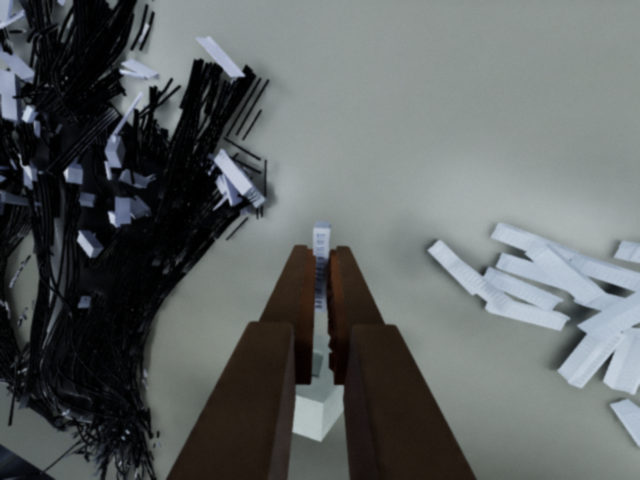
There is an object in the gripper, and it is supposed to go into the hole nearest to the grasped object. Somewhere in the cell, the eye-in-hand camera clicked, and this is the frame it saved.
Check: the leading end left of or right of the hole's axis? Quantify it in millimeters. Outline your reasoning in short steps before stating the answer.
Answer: Leading end at (320, 304), hole at (312, 361)
Gap along the axis ≈ 33.0 mm
Pushed straight in, it lands at (318, 362)
Its miss has a component of 5.9 px right
Scale that way ≈ 2.3 px/mm
Offset = 5.9 / 2.3 = 2.6 mm
Answer: Right, 2.6 mm
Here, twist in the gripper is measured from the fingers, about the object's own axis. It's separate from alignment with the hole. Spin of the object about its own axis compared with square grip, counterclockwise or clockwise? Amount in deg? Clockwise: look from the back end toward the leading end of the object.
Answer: Clockwise, 6°
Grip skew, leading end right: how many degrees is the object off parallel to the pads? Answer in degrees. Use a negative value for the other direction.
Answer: 0
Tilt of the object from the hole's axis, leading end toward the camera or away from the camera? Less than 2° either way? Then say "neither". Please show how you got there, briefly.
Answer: If it were straight, the object would be seen about 47° from end-on
It's seen about 48° from end-on
Its back end leans 48 - 47 = 1° away from the camera, so its leading end points toward the camera
Answer: neither
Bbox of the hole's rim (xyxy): [298, 347, 324, 377]
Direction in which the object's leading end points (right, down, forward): [-0.03, 0.91, 0.41]
